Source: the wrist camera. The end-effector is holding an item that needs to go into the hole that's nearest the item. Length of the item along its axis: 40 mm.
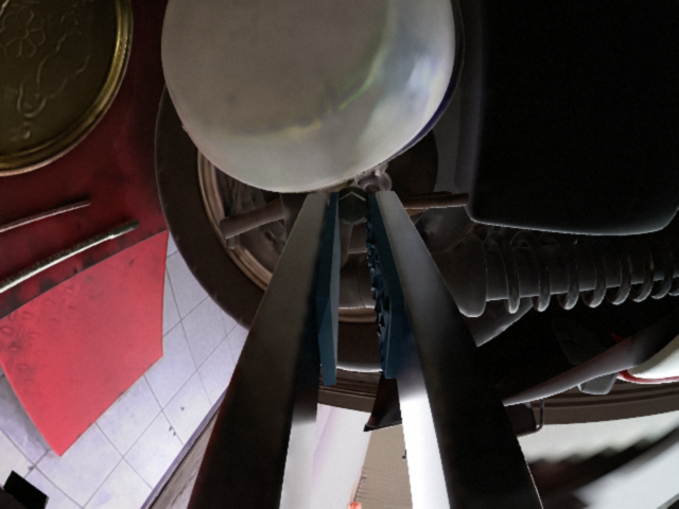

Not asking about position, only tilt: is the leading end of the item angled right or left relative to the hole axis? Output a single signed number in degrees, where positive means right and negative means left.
-10
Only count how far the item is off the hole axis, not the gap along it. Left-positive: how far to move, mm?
-3 mm
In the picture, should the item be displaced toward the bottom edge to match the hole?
Yes
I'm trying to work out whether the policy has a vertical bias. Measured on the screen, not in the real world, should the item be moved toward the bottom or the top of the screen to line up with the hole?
Bottom
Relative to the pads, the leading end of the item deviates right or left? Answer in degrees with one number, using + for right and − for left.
+3
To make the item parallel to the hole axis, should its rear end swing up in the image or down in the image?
Down
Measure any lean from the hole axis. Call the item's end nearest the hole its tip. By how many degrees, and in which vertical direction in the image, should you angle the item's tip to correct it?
2° up
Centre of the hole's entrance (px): (370, 190)
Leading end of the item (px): (354, 190)
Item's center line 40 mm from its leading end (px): (351, 209)
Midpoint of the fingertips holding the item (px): (352, 222)
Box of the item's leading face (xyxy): [347, 183, 362, 198]
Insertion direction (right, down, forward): [0.25, -0.36, 0.90]
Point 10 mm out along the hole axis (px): (367, 194)
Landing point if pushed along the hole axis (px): (363, 183)
